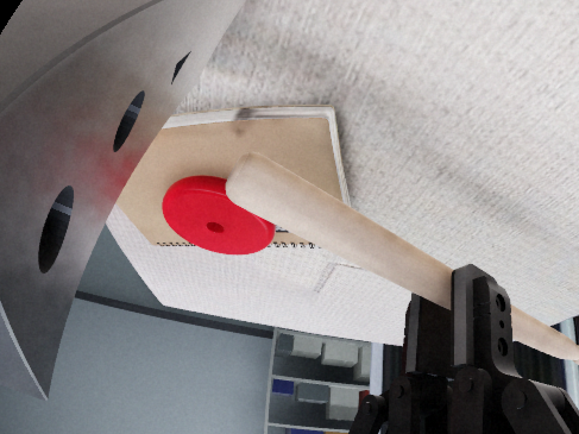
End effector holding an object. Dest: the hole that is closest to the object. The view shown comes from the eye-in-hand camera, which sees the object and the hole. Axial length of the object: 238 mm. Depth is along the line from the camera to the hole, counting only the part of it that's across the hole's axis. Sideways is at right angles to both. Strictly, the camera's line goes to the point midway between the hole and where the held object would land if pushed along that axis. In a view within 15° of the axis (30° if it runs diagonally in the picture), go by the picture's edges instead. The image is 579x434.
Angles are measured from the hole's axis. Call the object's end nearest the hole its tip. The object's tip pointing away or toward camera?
away
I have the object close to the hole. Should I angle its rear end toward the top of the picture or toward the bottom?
Top
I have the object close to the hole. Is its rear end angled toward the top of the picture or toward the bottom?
Bottom
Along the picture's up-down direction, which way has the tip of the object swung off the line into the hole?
Upward
